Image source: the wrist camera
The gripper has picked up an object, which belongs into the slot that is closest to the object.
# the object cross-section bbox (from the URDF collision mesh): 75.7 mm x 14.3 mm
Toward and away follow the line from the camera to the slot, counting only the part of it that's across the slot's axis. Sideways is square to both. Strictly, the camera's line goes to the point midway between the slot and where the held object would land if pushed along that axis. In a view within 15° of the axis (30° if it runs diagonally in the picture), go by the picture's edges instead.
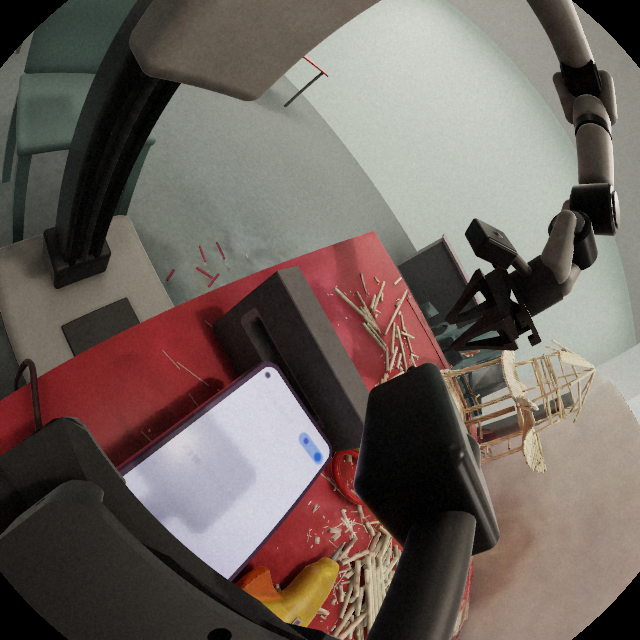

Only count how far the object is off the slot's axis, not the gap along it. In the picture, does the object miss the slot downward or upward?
It misses downward in the picture.
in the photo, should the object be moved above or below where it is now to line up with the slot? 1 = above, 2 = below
1
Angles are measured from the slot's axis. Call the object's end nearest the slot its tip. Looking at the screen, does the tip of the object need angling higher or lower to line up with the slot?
Lower
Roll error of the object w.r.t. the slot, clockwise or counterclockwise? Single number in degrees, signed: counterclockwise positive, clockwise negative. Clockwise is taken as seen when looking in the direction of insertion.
-1.0
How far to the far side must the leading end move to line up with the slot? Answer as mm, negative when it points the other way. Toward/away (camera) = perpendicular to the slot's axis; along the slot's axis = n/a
+1
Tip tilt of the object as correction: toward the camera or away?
As correction, the tip should be tilted 5.7° away from the camera.
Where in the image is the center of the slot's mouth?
(280, 373)
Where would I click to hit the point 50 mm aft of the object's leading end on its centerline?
(246, 462)
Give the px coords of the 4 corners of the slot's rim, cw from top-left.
(243, 325), (258, 315), (320, 421), (302, 425)
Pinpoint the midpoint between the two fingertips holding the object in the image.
(134, 554)
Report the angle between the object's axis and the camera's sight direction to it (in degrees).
54.7 degrees
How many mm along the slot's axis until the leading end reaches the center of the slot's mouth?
7 mm
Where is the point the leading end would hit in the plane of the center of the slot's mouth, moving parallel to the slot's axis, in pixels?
(305, 402)
